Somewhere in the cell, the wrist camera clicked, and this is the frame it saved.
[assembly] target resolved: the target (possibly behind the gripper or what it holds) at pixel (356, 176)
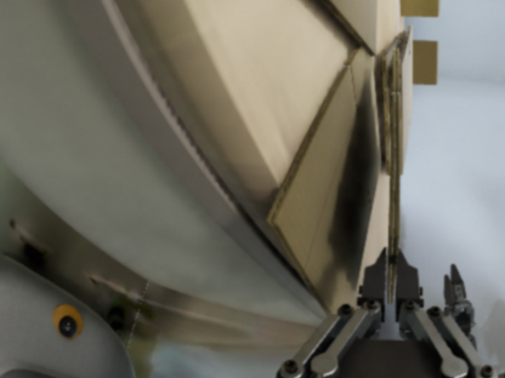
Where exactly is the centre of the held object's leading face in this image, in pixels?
[389, 178]
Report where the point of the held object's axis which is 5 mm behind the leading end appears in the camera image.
[394, 178]
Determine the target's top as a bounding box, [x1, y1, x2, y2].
[276, 29, 381, 337]
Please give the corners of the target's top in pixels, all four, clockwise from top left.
[370, 29], [381, 162], [347, 337], [276, 221]
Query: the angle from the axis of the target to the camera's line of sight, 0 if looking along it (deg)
77 degrees
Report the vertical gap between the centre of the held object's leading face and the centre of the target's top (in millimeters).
33.8 mm
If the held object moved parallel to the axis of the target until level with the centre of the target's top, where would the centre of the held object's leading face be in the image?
[356, 176]
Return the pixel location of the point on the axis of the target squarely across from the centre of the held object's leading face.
[389, 178]
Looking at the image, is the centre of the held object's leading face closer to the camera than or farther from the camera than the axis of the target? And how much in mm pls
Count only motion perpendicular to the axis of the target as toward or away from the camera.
Hard to tell from this view: somewhere between 19.0 mm closer and 4.0 mm farther. A closer look or another angle would help.
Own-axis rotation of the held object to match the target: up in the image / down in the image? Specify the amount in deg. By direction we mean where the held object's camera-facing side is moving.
up, 7 degrees
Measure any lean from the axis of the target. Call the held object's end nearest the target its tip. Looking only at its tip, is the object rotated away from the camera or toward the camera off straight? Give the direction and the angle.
Toward the camera, 6°
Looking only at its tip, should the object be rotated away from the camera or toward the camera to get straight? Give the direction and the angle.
Away from the camera, 6°
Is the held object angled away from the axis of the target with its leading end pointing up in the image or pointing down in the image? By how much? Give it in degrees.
down, 2 degrees
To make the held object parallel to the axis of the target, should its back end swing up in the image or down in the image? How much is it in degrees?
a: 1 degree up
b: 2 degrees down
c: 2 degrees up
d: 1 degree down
b
